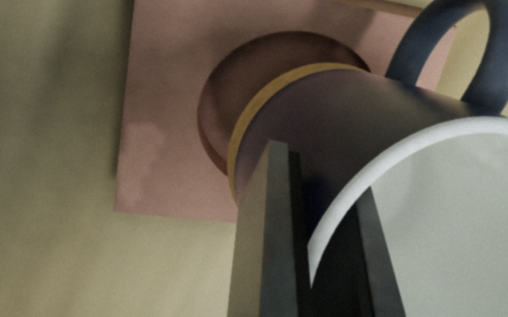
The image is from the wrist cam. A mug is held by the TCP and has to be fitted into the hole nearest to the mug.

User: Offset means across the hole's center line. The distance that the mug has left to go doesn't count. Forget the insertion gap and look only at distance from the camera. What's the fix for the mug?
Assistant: Move it toward the camera.
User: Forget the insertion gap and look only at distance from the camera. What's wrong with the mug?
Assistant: Too far from the camera.
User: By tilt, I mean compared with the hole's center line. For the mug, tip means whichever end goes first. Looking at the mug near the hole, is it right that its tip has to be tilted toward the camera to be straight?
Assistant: Yes
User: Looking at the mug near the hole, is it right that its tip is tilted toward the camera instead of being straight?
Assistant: No
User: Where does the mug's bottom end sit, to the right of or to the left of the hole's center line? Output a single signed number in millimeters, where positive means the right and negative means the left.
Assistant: 9
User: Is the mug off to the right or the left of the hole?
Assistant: It's off to the right.
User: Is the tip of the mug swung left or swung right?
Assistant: It's swung left.
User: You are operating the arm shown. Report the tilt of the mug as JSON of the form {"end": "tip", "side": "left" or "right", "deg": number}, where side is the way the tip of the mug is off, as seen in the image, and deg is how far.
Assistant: {"end": "tip", "side": "left", "deg": 12}
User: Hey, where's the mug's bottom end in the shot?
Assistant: (324, 158)
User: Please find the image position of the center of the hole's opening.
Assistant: (292, 118)
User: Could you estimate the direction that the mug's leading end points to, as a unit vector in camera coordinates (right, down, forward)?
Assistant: [-0.32, -0.17, 0.93]
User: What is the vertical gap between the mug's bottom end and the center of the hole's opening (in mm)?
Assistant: 20 mm
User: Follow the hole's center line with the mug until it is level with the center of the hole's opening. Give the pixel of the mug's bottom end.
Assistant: (317, 133)
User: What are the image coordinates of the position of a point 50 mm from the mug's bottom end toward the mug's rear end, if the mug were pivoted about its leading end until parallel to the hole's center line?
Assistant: (348, 244)
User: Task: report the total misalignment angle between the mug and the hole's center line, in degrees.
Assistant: 17°
